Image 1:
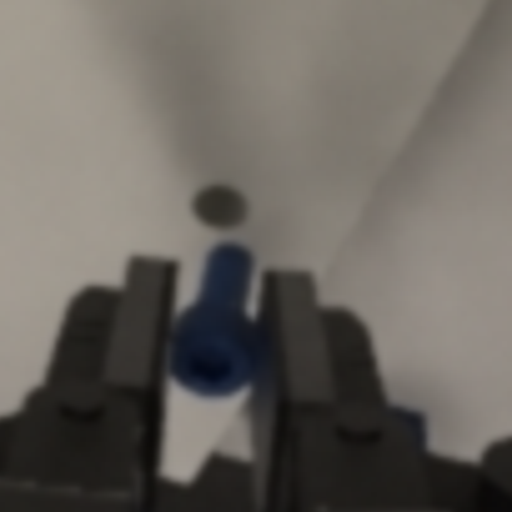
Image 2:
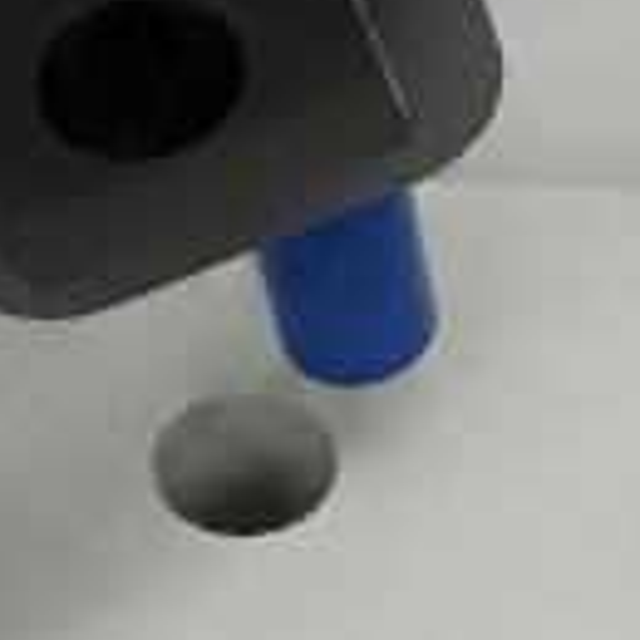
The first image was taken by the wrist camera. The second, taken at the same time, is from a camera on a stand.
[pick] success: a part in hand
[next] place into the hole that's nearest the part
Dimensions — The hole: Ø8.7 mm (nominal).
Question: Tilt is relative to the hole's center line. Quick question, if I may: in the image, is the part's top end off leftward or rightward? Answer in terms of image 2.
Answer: It is off 10.1° leftward.

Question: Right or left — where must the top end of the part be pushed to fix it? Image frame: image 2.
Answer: It must be pushed to the right.

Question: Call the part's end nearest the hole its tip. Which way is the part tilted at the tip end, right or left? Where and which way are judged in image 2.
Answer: Right

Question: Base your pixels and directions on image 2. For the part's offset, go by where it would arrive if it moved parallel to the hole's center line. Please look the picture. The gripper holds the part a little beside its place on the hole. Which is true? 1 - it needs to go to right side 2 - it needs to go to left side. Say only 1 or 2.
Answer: 2

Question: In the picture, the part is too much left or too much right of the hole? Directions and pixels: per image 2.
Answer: Too much right

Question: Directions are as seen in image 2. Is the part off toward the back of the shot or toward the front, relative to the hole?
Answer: Toward the back

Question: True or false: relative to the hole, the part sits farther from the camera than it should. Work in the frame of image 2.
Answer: True

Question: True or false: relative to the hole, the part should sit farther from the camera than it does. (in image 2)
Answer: False

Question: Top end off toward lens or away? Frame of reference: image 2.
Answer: toward

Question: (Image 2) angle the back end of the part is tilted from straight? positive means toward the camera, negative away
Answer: +3.5°

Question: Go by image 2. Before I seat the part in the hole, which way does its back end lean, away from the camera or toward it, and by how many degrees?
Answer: Toward the camera, by 3.5 degrees.
